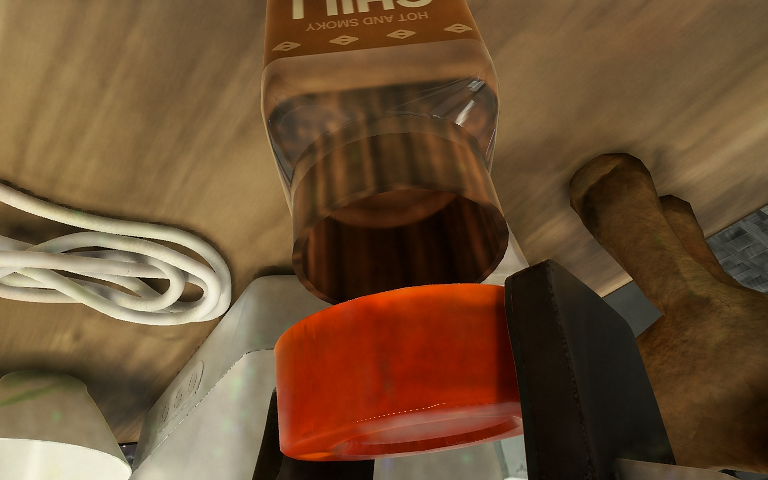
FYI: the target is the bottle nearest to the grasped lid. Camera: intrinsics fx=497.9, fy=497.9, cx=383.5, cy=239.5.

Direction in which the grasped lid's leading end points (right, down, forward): [-0.12, -0.86, 0.49]
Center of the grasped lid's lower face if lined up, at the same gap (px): (411, 325)
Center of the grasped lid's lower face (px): (412, 340)
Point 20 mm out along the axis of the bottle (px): (418, 365)
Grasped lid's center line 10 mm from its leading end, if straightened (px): (421, 399)

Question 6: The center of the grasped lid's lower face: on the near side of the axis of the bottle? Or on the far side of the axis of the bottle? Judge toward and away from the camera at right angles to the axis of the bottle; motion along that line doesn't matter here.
Far side

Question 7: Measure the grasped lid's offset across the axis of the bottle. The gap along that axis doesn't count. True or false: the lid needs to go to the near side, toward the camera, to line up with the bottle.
True
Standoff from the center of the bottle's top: 13 mm
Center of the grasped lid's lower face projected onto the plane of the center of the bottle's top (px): (402, 274)
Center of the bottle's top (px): (401, 258)
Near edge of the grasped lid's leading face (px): (403, 286)

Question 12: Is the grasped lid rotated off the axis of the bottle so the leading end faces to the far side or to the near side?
Near side

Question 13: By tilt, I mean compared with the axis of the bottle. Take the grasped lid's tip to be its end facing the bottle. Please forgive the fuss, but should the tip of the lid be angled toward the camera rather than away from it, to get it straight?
No
